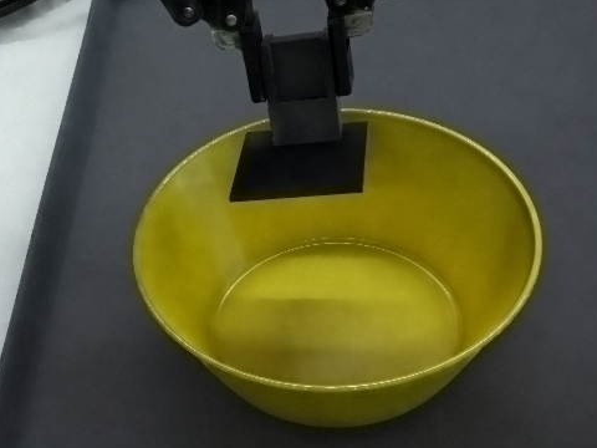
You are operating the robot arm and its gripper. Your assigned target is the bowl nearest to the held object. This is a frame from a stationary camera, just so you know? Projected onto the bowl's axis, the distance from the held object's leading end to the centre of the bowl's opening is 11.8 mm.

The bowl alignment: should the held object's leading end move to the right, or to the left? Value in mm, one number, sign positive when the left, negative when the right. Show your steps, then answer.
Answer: Lower end at (301, 168), bowl at (329, 232)
Gap along the axis ≈ 11.8 mm
Pushed straight in, it lands at (302, 187)
Its miss has a component of 24.1 px to the left
Scale that way ≈ 2.23 px/mm
Offset = 24.1 / 2.23 = 10.8 mm
Answer: -10.8

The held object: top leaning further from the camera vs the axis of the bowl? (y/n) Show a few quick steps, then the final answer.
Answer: Lower end at (301, 168)
50 mm back along its center line: (288, 64)
If it were straight, that would be at (296, 79)
The difference has a component of 19.8 px further from the camera
At about 1.38 px/mm, that's 19.8 / 1.38 = 14.3 mm
Its top leans asin(14.3 / 50) = 17° that way, so its lower end points nearer to the camera
Answer: Yes

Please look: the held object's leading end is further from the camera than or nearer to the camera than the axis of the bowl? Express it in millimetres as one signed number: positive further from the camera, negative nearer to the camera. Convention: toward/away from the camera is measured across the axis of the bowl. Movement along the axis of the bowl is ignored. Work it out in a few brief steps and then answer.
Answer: Lower end at (301, 168), bowl at (329, 232)
Gap along the axis ≈ 11.8 mm
Pushed straight in, it lands at (302, 187)
Its miss has a component of 46.1 px further from the camera
Scale that way ≈ 1.5 px/mm
Offset = 46.1 / 1.5 = 30.7 mm
Answer: 30.7

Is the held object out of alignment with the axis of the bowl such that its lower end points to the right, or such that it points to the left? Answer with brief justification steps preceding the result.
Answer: Lower end at (301, 168)
50 mm back along its center line: (288, 64)
If it were straight, that would be at (296, 79)
The difference has a component of 7.4 px to the left
At about 2.35 px/mm, that's 7.4 / 2.35 = 3.1 mm
Its top leans asin(3.1 / 50) = 4° that way, so its lower end points to the right
Answer: Right

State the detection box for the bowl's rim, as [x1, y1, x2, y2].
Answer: [139, 111, 533, 385]

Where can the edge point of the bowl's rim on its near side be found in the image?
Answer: (339, 385)

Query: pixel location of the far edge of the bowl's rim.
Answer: (321, 111)

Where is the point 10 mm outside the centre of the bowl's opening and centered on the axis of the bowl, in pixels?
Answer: (328, 215)

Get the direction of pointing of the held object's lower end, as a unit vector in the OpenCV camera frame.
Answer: [0.20, 0.86, 0.46]
